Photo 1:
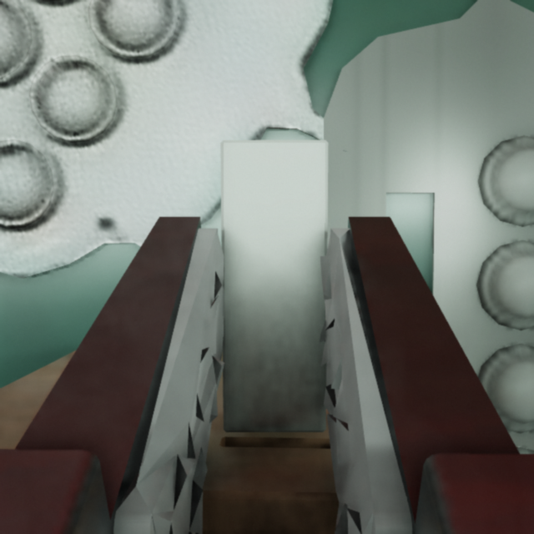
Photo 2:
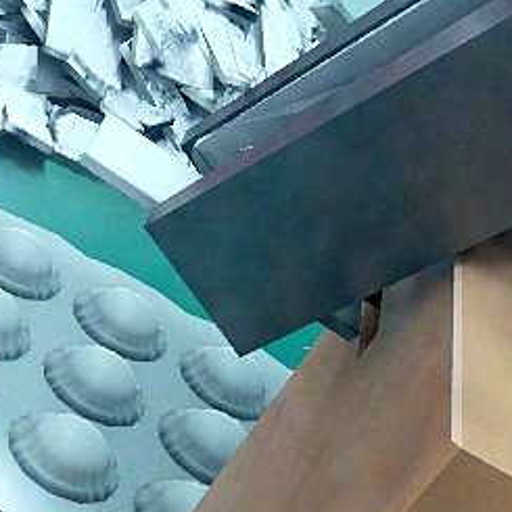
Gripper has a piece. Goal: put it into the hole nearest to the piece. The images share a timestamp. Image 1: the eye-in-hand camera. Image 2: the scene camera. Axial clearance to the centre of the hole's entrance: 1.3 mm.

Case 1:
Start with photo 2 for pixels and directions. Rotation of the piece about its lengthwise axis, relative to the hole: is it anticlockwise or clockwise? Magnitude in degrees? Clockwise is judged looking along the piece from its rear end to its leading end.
1° anticlockwise
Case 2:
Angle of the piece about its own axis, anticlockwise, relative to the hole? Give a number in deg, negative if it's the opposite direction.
1
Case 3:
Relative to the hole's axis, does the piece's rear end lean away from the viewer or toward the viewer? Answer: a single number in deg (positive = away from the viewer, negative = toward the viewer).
-3
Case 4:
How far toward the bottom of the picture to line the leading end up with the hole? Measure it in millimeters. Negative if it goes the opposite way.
-0.5
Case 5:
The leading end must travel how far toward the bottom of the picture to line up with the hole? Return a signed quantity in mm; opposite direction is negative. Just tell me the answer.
-0.5
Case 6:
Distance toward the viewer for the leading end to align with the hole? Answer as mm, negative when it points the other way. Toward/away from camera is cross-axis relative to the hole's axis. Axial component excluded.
-0.6
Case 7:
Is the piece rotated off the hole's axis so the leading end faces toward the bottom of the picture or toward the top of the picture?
down
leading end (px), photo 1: [274, 430]
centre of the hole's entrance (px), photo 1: [280, 442]
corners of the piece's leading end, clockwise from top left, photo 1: [224, 427], [324, 427], [326, 432], [223, 433]
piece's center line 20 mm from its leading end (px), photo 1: [274, 252]
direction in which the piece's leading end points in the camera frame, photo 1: [0.00, 0.99, 0.11]
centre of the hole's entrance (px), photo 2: [371, 315]
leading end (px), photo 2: [358, 313]
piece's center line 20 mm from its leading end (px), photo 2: [194, 204]
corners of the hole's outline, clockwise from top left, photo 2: [384, 272], [377, 333], [356, 361], [364, 299]
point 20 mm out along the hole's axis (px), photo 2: [199, 217]
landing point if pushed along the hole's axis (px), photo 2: [369, 319]
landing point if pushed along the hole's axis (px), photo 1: [274, 442]
